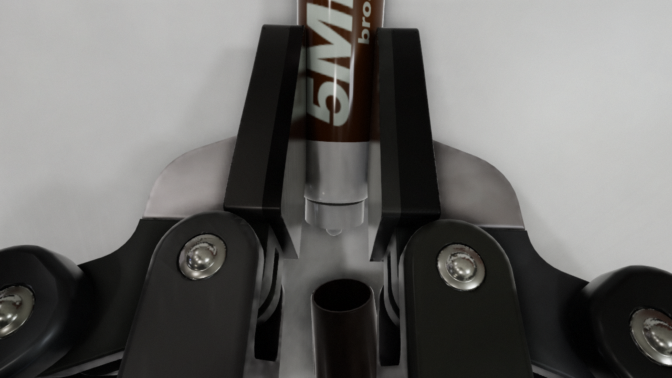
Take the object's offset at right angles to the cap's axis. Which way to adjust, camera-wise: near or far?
Far.
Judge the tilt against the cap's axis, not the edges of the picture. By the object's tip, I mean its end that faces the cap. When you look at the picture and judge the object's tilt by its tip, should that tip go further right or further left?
The tip should go further right.
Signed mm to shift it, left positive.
-1 mm
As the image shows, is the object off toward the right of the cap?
No
